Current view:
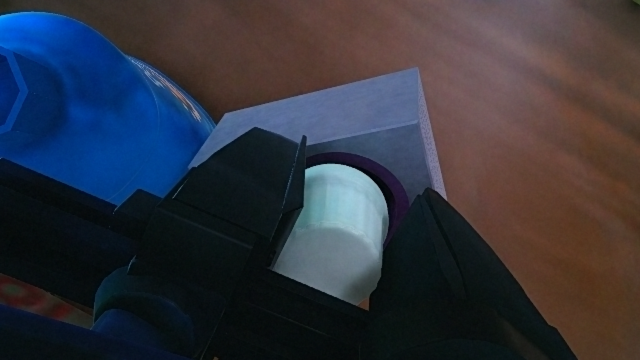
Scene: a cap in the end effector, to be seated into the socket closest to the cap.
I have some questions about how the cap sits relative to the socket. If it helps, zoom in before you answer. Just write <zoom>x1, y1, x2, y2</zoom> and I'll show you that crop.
<zoom>220, 50, 470, 300</zoom>
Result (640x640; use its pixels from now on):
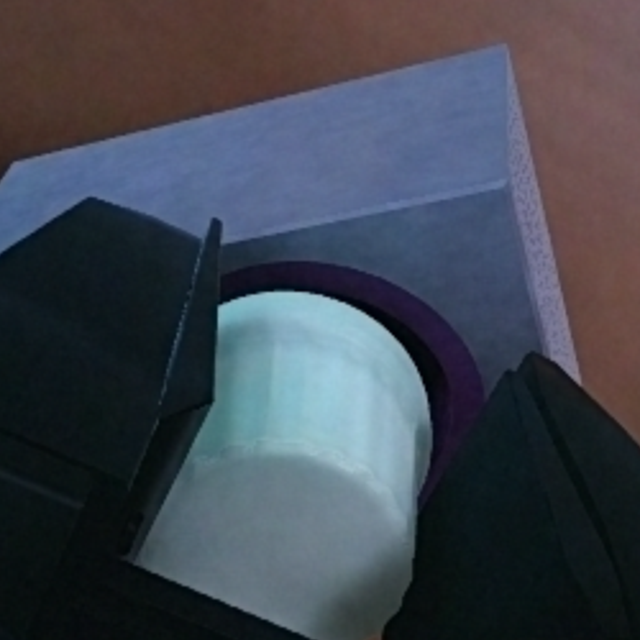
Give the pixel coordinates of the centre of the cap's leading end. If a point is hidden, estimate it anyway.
[287, 416]
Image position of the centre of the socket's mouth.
[311, 406]
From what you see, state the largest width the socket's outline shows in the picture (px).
280
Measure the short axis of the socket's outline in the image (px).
214
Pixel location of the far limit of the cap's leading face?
[266, 533]
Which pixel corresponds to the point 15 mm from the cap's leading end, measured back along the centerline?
[281, 502]
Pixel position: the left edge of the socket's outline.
[174, 376]
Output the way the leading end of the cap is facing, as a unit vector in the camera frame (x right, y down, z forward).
[0.06, -0.40, 0.92]
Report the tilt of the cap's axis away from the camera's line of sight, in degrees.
27
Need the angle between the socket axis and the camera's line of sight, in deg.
40
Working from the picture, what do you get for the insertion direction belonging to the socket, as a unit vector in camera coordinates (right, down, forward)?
[0.17, -0.58, 0.80]
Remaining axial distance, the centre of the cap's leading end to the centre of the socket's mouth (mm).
5 mm
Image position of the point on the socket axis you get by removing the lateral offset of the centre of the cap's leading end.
[304, 441]
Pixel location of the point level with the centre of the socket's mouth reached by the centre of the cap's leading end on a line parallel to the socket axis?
[295, 382]
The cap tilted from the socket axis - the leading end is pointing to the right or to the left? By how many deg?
4° left
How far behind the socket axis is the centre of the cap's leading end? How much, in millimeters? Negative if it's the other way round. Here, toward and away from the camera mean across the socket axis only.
-3
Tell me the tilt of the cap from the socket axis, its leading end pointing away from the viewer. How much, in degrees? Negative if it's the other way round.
14
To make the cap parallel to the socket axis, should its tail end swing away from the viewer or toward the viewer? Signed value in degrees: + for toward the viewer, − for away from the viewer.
-14
